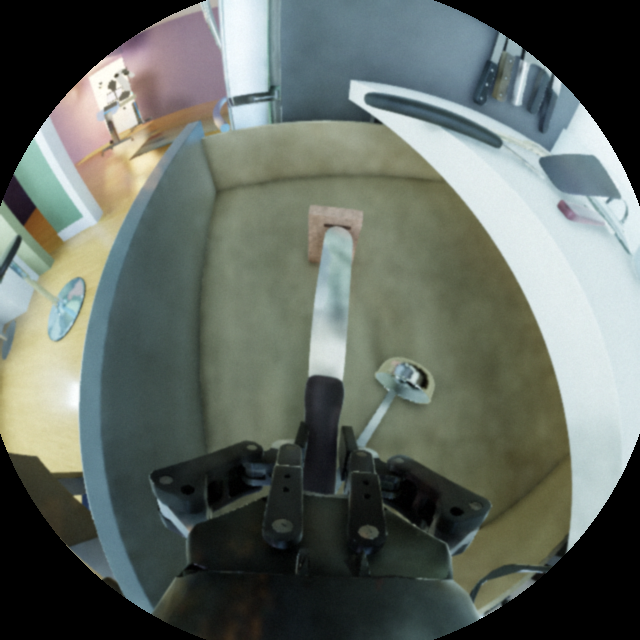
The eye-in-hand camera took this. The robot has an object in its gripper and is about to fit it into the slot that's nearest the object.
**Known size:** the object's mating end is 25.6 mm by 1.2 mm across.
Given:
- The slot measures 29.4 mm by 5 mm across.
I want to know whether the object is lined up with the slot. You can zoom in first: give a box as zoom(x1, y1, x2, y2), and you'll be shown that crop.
zoom(280, 190, 380, 290)
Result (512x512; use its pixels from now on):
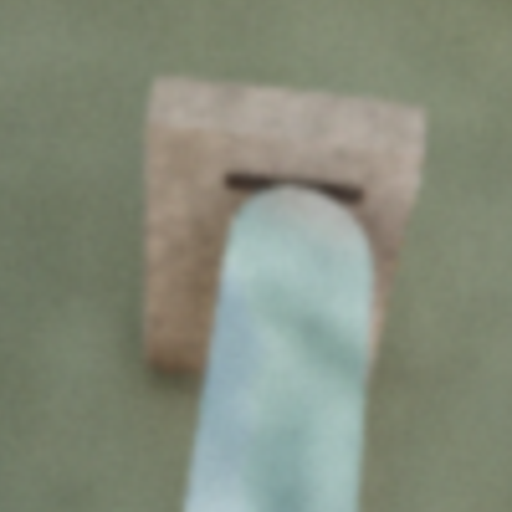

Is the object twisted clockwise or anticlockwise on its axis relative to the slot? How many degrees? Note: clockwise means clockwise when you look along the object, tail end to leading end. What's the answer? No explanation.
10° clockwise

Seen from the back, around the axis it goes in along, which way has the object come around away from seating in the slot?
Clockwise

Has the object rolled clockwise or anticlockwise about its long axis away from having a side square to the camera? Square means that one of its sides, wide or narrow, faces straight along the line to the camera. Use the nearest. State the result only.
Clockwise

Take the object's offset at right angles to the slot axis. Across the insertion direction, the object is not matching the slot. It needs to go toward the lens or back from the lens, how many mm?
Back from the lens, 2.6 mm.

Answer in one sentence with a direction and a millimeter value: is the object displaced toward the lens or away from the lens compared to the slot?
It is displaced 2.6 mm toward the lens.

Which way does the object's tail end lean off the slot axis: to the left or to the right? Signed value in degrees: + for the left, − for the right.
1

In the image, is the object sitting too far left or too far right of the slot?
Right

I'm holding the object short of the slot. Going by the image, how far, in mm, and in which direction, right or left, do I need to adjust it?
2.4 mm, left

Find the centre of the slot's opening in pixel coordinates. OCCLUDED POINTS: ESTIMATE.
(295, 188)

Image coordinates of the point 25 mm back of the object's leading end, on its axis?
(298, 277)

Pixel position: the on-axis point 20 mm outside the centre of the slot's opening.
(290, 256)

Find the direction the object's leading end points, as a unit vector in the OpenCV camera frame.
[0.12, -0.90, 0.43]

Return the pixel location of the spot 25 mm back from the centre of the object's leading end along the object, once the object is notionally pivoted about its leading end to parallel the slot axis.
(301, 277)

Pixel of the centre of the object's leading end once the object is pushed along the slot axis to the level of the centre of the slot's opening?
(307, 180)
